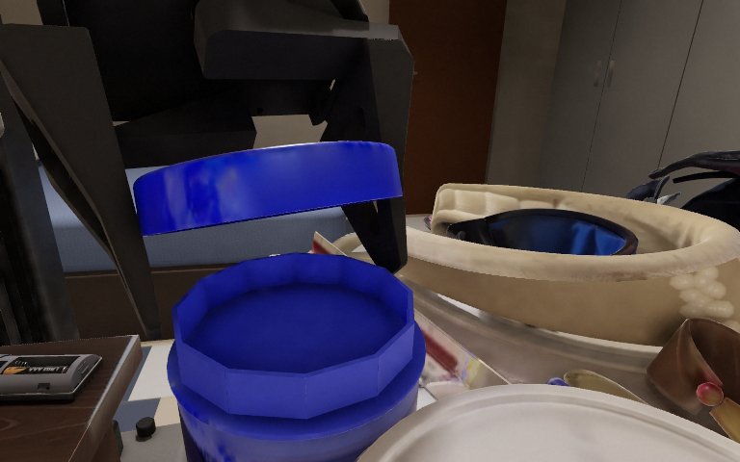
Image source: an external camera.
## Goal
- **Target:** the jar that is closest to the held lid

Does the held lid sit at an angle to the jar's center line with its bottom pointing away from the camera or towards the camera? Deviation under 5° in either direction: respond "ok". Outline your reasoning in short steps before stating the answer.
If it were straight, the held lid would be seen about 72° from end-on
It's seen about 90° from end-on
Its top leans 90 - 72 = 18° away from the camera, so its bottom points towards the camera
Answer: Towards

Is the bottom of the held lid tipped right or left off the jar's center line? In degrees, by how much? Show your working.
Bottom at [280, 215]
10 mm back along its center line: [274, 182]
If it were straight, that would be at [278, 183]
The difference has a component of 4.3 px left
At about 3.44 px/mm, that's 4.3 / 3.44 = 1.2 mm
Its top leans asin(1.2 / 10) = 7° that way, so its bottom points right
Answer: 7° right

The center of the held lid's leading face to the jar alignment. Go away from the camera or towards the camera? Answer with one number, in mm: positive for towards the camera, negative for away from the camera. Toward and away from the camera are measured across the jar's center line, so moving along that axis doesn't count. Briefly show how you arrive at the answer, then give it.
Bottom at [280, 215], jar at [298, 299]
Gap along the axis ≈ 21.6 mm
Pushed straight on, it lands at [283, 279]
Its miss has a component of 20.5 px away from the camera
Scale that way ≈ 1.54 px/mm
Offset = 20.5 / 1.54 = 13.3 mm
Answer: 13.3
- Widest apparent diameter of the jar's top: 243 px
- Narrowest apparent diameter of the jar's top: 124 px
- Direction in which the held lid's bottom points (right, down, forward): [0.15, 0.99, 0.06]
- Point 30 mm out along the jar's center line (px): [295, 201]
